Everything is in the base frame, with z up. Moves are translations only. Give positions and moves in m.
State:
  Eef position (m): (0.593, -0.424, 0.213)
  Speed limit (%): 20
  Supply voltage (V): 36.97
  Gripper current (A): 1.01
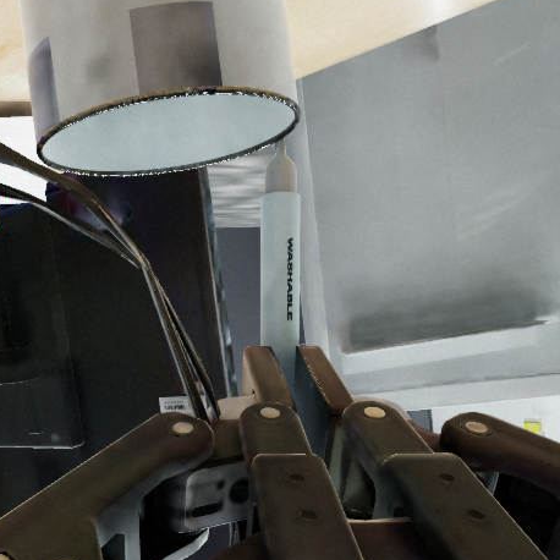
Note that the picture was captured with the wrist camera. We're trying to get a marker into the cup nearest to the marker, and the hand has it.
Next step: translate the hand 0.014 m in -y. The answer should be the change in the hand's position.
(0.000, -0.014, 0.000)
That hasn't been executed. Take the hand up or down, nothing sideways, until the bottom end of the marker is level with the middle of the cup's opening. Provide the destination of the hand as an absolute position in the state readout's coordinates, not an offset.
(0.593, -0.424, 0.208)
